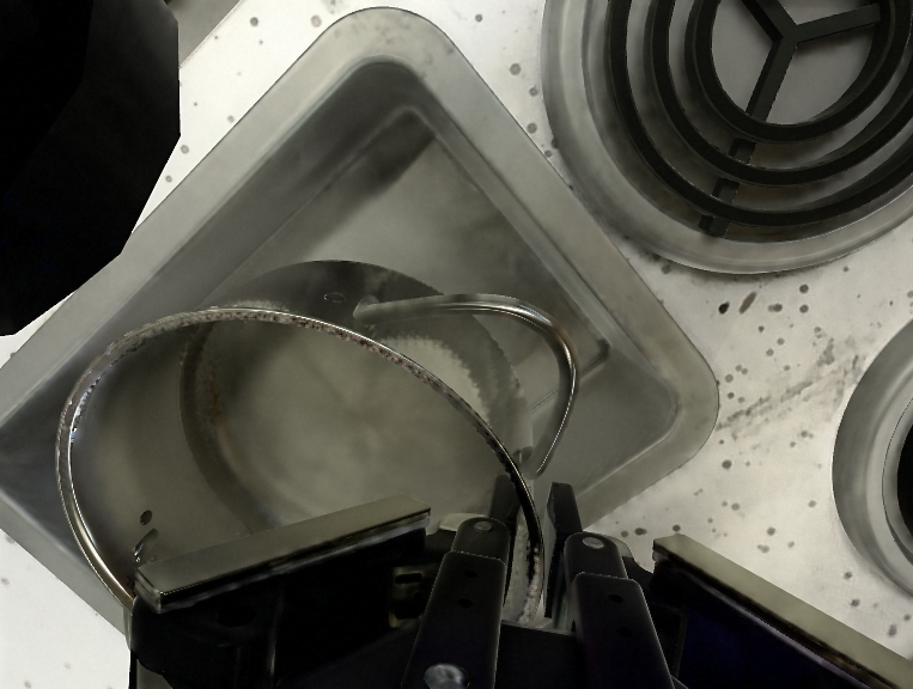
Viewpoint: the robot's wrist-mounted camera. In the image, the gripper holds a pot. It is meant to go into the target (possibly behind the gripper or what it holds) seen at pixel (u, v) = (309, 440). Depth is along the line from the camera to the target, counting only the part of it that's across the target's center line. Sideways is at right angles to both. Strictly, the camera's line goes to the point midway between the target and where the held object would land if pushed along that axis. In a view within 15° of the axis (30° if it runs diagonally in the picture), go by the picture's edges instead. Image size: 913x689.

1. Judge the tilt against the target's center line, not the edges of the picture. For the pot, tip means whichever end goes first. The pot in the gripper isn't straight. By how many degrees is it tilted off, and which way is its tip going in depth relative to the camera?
10°, tip toward the camera
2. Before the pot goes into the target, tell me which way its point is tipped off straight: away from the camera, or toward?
Toward
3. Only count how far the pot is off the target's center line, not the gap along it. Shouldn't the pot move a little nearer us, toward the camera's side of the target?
No
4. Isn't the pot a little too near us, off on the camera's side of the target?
Yes
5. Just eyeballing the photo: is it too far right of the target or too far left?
It's too far right.
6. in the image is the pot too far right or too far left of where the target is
too far right
